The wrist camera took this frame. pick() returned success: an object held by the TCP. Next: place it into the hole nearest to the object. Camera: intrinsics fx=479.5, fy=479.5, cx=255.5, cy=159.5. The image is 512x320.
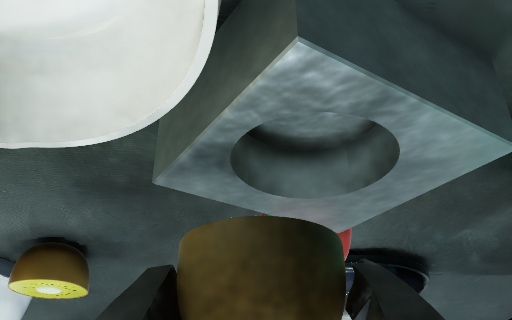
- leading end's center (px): (259, 246)
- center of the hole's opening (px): (312, 161)
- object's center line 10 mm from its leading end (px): (260, 281)
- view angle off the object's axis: 69°
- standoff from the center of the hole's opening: 26.5 mm
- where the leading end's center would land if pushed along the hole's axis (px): (258, 165)
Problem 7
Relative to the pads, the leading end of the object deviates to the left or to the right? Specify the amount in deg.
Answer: 0°
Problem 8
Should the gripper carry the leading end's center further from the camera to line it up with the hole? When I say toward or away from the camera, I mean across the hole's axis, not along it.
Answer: no
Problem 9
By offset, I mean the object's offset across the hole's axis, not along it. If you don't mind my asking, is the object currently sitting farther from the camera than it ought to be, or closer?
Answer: farther
